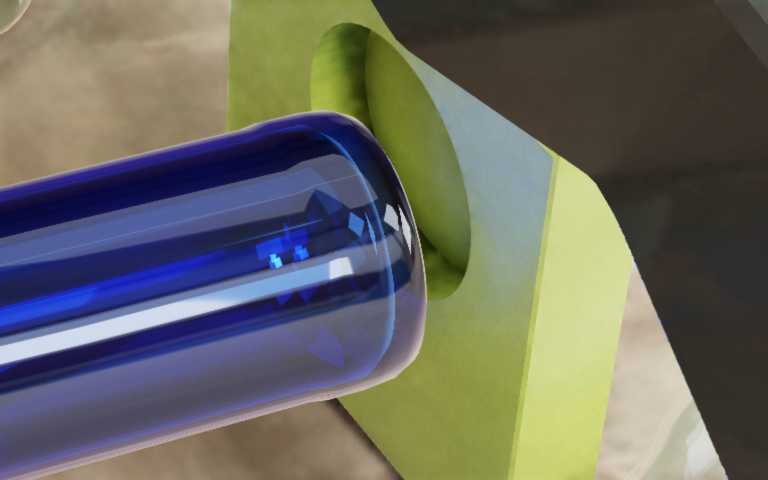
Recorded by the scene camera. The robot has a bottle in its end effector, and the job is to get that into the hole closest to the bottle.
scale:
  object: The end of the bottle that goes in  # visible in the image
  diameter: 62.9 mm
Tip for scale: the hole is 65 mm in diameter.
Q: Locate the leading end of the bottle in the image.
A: x=378, y=237
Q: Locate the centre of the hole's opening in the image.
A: x=387, y=162
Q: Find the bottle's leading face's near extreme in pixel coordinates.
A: x=419, y=220
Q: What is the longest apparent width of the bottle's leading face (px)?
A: 250
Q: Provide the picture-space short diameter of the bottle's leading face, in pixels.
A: 84
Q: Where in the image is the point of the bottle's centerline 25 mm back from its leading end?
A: x=275, y=264
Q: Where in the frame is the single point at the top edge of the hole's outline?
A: x=333, y=26
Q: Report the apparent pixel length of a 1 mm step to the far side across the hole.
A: 2.0
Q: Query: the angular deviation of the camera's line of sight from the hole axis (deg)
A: 64
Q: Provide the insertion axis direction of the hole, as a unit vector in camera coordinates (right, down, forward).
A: [0.84, -0.34, 0.43]
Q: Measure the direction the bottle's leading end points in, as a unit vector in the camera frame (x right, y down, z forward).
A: [0.91, -0.24, 0.34]
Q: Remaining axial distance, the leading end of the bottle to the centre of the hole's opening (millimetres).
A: 5.5 mm
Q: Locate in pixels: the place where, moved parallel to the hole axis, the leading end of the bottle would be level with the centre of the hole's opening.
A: x=399, y=228
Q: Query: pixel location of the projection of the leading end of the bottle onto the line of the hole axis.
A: x=367, y=171
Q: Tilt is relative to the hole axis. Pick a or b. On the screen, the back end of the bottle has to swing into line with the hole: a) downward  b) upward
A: a
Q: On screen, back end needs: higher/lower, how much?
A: Lower, 7°
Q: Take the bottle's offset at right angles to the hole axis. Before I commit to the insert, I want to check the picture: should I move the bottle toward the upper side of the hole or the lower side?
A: Move it toward the upper side in the picture.
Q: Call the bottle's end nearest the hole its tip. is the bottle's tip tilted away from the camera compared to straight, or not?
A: no
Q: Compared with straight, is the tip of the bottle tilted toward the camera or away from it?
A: The tip is tilted 5° toward the camera.
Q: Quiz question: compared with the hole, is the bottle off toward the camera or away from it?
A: Away from it
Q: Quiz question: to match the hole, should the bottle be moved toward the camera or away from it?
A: Toward it
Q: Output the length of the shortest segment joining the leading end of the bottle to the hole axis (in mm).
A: 16.2
